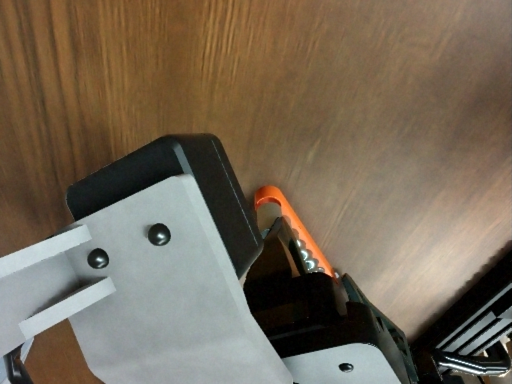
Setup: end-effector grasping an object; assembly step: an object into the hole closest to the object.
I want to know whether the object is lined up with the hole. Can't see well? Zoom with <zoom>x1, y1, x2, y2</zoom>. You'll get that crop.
<zoom>210, 180, 310, 280</zoom>
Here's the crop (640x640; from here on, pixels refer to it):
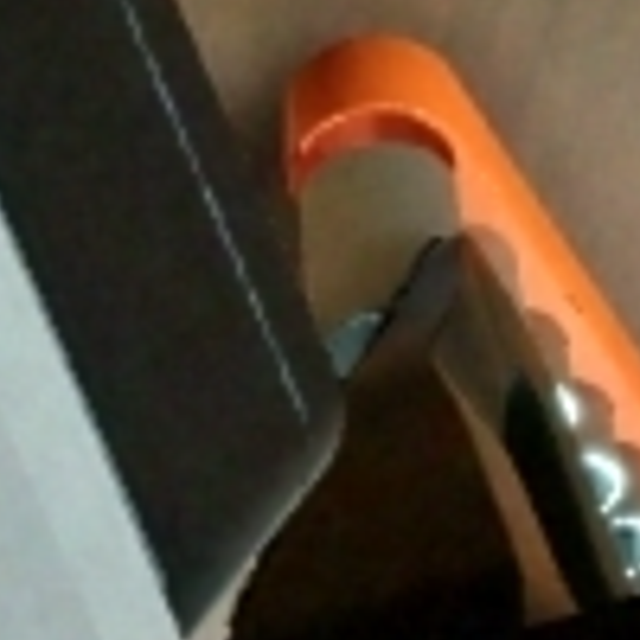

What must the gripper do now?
Swing the object's tail end 6° toward the viewer, pivoting on its leading end. Then guide it straight in.

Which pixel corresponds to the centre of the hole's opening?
(376, 172)

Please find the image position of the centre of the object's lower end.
(378, 191)

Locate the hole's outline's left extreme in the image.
(297, 179)

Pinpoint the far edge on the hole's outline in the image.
(381, 229)

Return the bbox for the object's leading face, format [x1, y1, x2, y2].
[299, 138, 457, 241]

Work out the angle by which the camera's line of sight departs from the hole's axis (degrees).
43

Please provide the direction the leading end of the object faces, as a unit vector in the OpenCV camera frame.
[-0.05, -0.72, 0.70]

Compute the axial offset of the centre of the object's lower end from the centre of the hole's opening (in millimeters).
2.8

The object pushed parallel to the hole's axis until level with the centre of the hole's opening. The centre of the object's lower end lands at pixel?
(376, 172)

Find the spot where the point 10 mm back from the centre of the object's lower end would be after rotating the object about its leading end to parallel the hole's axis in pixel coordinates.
(385, 261)

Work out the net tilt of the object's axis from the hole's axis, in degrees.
6
